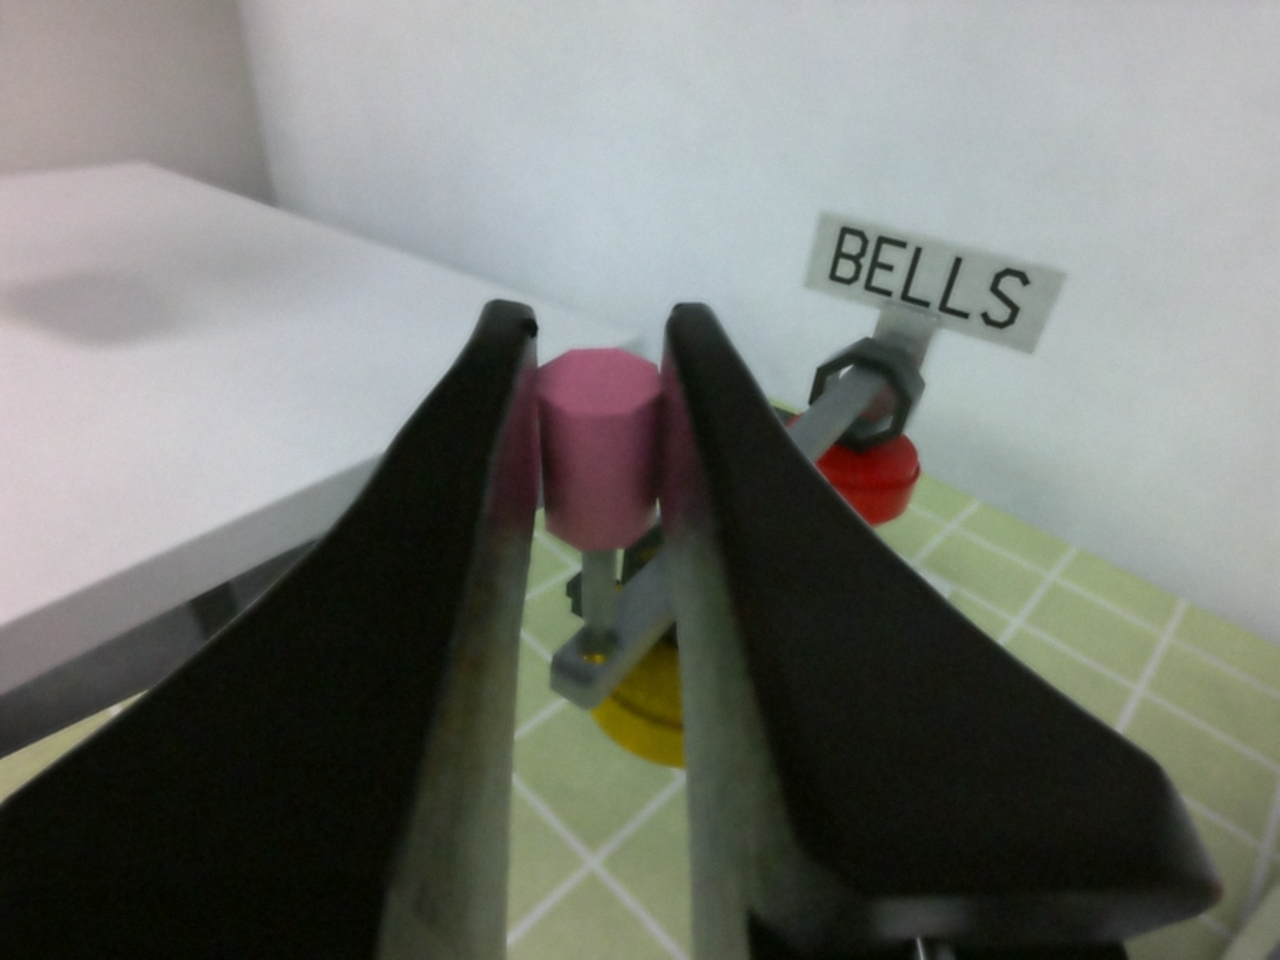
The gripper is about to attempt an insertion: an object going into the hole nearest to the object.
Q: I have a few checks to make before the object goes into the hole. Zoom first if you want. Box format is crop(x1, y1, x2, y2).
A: crop(490, 430, 730, 670)
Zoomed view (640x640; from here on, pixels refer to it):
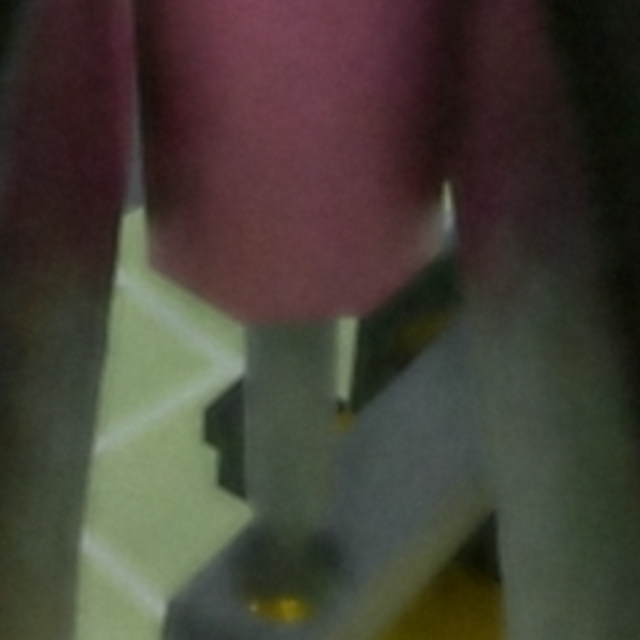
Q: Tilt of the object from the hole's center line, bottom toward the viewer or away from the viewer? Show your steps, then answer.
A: If it were straight, the object would be seen about 43° from end-on
It's seen about 39° from end-on
Its top leans 43 - 39 = 4° toward the viewer, so its bottom points away from the viewer
=> Away
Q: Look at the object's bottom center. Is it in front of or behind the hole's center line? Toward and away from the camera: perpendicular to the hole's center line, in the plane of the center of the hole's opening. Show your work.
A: Bottom at (289, 541), hole at (286, 572)
Gap along the axis ≈ 2.0 mm
Pushed straight in, it lands at (287, 564)
Its miss has a component of 8.4 px away from the viewer
Scale that way ≈ 12.4 px/mm
Offset = 8.4 / 12.4 = 0.7 mm
=> Behind
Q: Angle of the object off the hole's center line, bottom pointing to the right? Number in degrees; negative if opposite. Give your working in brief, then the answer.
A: Bottom at (289, 541)
30 mm back along its center line: (290, 164)
If it were straight, that would be at (324, 139)
The difference has a component of 30.6 px to the left
At about 19.44 px/mm, that's 30.6 / 19.44 = 1.6 mm
Its top leans asin(1.6 / 30) = 3° that way, so its bottom points to the right
=> 3
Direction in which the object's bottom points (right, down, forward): [-0.04, 0.77, 0.64]
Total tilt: 5°
